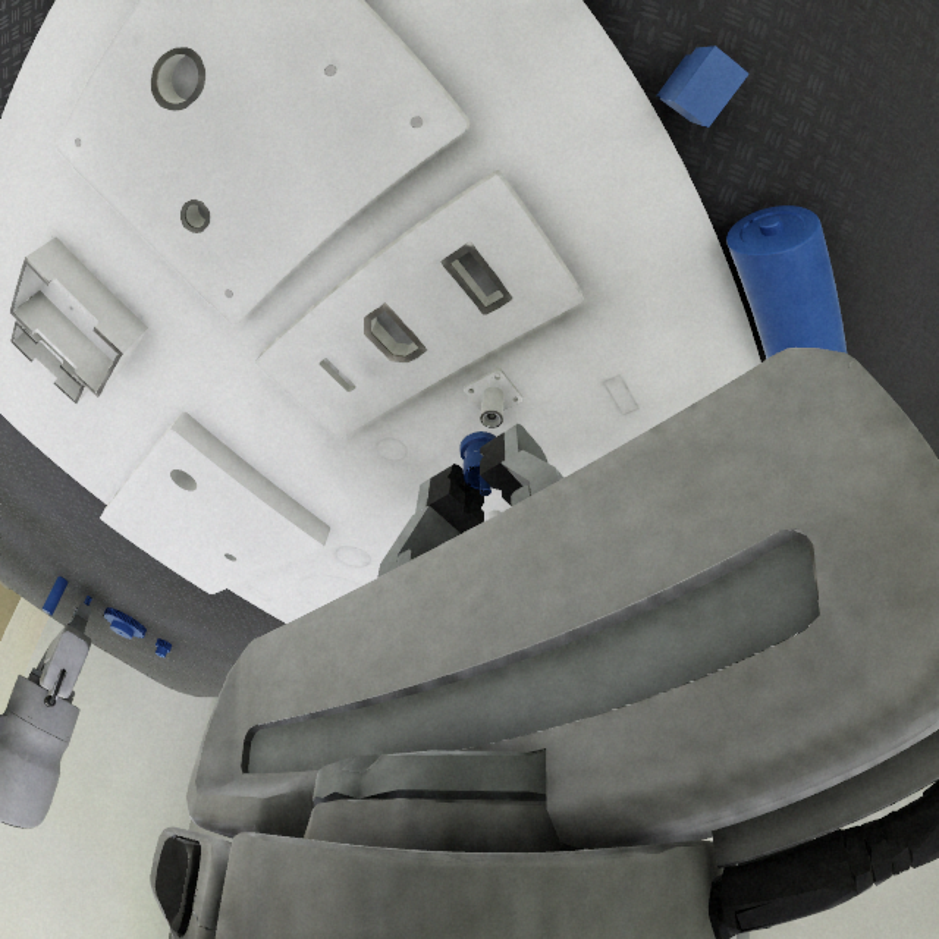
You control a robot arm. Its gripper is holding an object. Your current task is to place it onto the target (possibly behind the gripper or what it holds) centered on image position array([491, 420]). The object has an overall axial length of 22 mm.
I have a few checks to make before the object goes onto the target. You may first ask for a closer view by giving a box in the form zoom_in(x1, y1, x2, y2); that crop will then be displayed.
zoom_in(400, 400, 550, 550)
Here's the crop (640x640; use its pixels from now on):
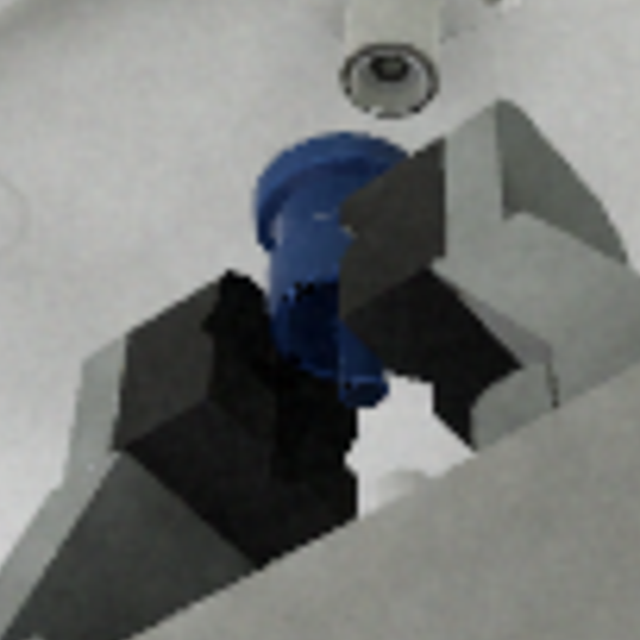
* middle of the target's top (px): (389, 83)
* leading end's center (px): (338, 194)
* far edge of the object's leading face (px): (334, 256)
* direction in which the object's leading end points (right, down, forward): [-0.07, -0.72, 0.69]
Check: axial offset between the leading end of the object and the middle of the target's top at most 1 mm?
no
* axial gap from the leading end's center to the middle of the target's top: 11 mm
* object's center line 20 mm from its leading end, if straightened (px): (320, 374)
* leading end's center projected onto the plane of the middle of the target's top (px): (347, 109)
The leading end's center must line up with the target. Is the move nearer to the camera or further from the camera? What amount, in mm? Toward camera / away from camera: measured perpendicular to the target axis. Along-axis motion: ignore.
nearer, 3 mm
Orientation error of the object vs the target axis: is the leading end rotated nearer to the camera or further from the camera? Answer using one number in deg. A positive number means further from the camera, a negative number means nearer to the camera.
+1
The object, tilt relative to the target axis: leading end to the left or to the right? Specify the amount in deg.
left, 9°
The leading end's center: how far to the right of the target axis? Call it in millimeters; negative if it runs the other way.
-3
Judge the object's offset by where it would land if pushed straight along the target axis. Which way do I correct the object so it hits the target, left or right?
right
